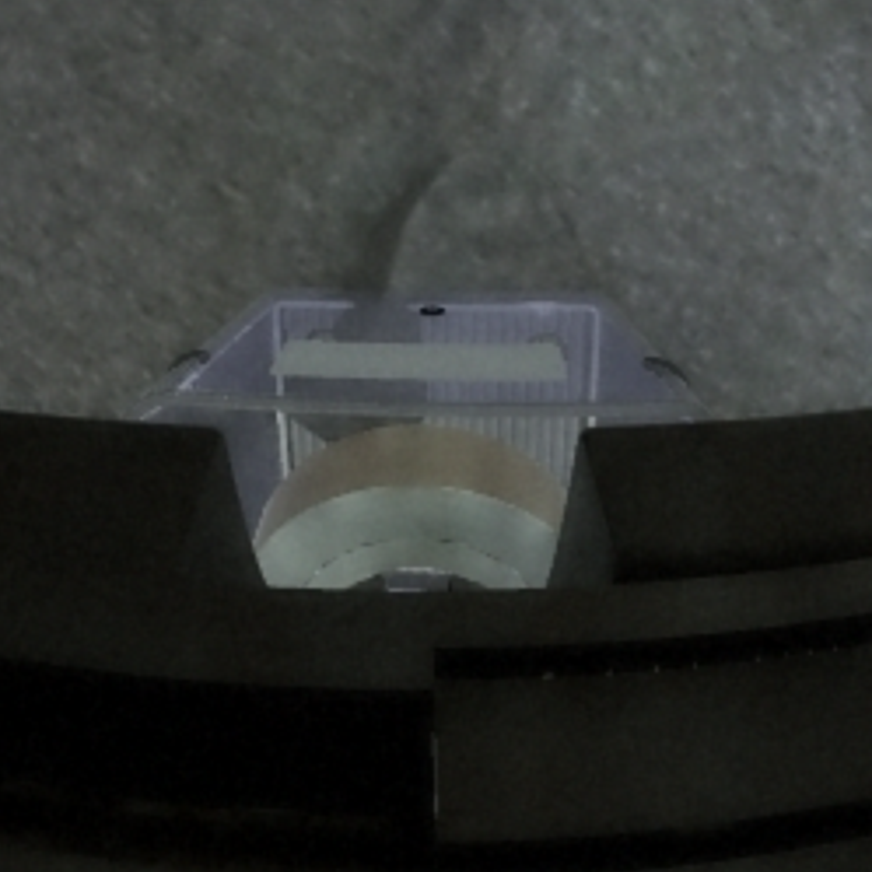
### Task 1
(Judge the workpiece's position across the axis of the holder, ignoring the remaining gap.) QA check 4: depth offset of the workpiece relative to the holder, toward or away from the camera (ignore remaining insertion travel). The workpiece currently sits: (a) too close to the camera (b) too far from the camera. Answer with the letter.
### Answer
a
